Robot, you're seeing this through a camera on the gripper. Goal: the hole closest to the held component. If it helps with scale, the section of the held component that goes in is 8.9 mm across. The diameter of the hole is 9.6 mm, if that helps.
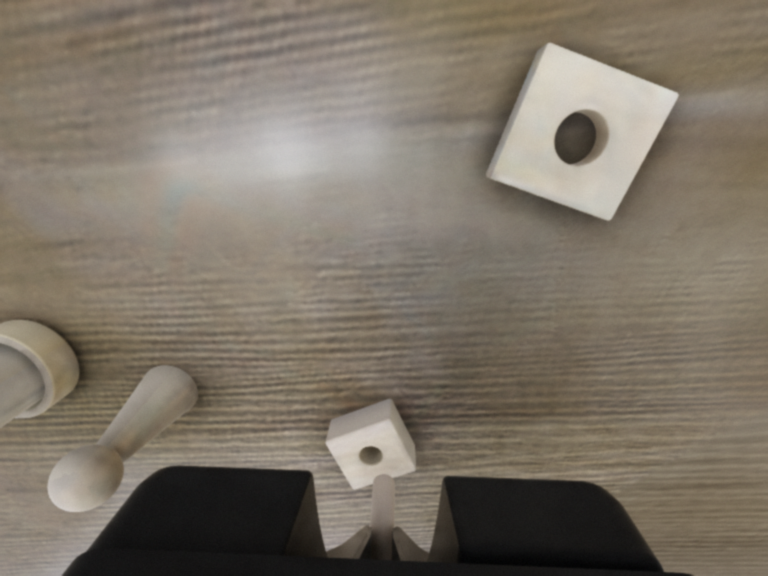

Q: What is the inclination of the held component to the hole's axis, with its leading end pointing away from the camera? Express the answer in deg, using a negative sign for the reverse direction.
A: -1
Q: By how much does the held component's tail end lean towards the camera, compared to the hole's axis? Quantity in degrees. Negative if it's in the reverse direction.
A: -1
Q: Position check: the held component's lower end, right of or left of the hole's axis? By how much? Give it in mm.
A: 6.1 mm right
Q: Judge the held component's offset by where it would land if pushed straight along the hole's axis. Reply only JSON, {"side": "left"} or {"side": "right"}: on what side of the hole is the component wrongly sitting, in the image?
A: {"side": "right"}
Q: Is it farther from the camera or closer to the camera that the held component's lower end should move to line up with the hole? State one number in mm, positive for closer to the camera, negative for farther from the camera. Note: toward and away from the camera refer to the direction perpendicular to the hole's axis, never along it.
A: 5.0
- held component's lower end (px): (383, 481)
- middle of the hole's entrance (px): (370, 456)
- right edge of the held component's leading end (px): (394, 482)
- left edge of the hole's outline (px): (359, 455)
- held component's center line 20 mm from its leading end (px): (381, 526)
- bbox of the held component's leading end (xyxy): [373, 473, 394, 490]
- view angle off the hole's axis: 43°
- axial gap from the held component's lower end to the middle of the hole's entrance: 8.0 mm
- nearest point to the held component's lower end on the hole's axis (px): (369, 471)
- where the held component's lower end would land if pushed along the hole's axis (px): (384, 466)
